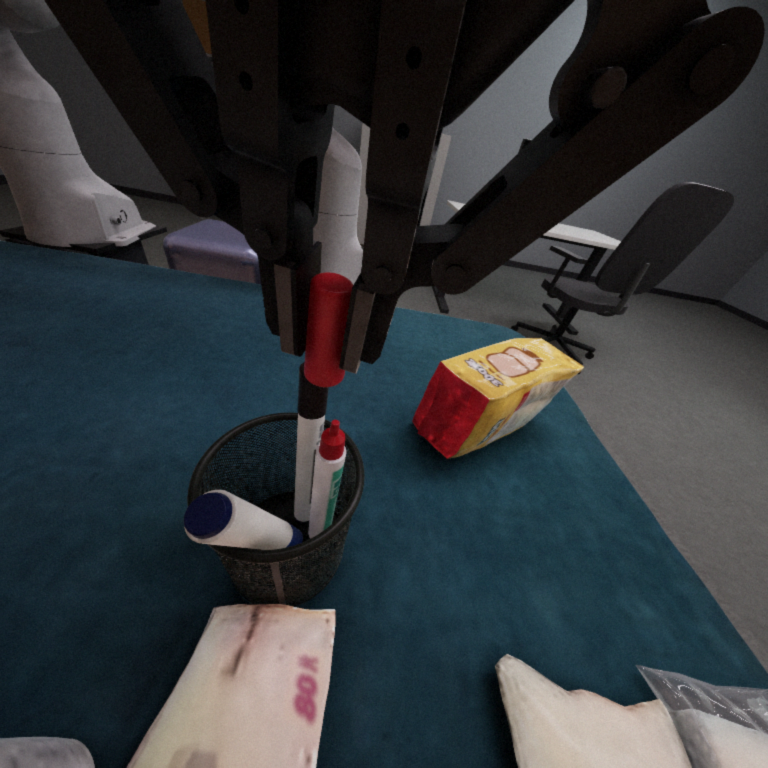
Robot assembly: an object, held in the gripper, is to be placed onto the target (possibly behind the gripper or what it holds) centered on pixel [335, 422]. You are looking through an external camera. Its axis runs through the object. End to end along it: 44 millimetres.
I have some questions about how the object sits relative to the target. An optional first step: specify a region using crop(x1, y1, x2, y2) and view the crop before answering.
crop(240, 290, 420, 470)
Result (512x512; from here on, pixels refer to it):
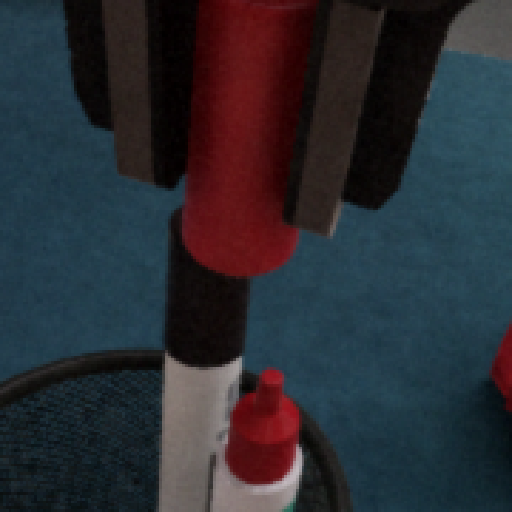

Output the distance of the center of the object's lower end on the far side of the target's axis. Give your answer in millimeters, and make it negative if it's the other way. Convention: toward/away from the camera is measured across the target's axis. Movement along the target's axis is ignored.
+4

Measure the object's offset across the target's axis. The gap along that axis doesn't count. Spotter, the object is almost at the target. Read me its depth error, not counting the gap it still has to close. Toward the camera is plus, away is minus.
-4 mm

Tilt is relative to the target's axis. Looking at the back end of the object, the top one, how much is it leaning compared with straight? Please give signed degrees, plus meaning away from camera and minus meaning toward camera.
-9°

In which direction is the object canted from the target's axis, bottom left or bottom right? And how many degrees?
2° left

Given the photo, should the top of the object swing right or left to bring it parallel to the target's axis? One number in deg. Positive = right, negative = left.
-2

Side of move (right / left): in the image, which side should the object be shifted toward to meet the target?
Right
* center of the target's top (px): (271, 375)
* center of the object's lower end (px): (240, 234)
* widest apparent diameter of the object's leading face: 116 px
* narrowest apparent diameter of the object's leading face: 83 px
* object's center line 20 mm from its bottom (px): (249, 134)
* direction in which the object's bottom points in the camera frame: [-0.21, 0.65, 0.73]
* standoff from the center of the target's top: 28 mm
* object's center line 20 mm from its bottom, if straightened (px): (246, 121)
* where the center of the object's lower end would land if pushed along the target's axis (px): (234, 357)
